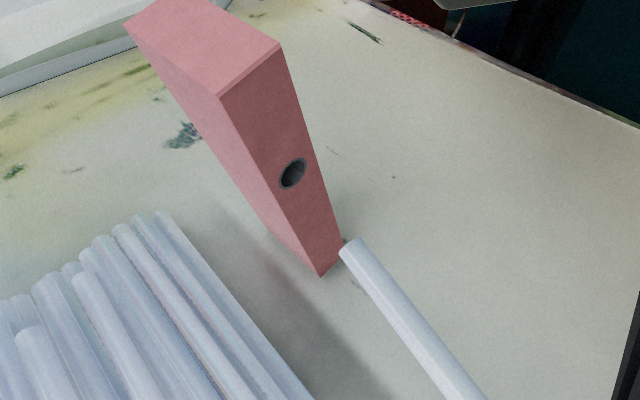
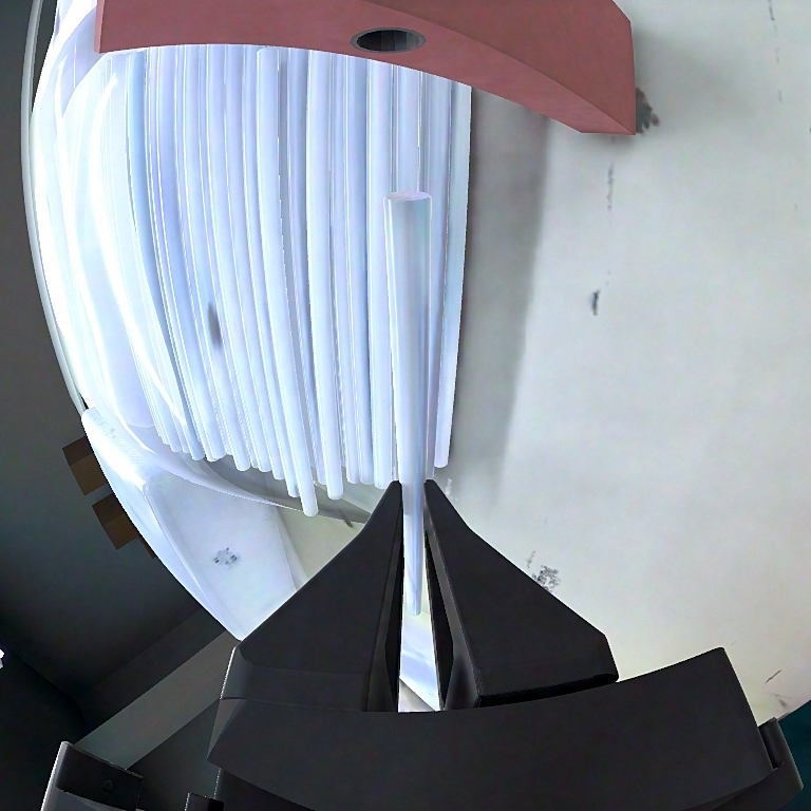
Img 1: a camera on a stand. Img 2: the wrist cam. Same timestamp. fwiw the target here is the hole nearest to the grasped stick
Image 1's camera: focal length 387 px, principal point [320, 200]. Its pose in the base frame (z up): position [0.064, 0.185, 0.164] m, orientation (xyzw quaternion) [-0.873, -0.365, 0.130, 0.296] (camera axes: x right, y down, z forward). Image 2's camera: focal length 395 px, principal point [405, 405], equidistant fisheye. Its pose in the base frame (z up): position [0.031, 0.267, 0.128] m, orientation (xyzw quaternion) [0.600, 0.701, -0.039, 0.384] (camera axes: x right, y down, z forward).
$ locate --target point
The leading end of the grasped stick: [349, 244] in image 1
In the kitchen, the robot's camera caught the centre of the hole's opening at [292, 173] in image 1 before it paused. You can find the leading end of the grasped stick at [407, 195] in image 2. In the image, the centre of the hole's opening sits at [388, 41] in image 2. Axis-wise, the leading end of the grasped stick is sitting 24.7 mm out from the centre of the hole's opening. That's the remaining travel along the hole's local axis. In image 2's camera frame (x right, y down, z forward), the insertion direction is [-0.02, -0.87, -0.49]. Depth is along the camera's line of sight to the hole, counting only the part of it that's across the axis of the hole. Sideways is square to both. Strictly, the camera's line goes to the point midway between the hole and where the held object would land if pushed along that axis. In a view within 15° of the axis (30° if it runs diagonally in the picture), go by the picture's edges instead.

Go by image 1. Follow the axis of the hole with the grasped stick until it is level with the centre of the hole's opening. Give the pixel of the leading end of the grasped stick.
[288, 194]
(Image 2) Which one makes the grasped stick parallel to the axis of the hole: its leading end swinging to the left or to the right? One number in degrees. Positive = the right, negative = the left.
1
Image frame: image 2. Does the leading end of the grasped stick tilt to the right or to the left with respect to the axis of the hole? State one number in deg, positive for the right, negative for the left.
-1
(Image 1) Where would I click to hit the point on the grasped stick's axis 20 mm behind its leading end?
[396, 306]
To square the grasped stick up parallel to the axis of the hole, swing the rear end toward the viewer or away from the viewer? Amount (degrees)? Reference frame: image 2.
toward, 15 degrees
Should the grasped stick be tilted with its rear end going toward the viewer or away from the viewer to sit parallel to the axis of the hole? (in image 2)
toward
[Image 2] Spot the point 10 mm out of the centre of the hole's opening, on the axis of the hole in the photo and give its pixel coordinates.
[389, 100]
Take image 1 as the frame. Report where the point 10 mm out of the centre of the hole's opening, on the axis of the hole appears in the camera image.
[317, 193]
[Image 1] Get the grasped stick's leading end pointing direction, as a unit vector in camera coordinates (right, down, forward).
[-0.58, -0.75, 0.32]
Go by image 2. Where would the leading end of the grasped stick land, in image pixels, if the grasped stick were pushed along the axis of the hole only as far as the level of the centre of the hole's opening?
[405, 56]
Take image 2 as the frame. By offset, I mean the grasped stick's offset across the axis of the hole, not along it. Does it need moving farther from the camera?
No.
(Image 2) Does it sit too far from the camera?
Yes.
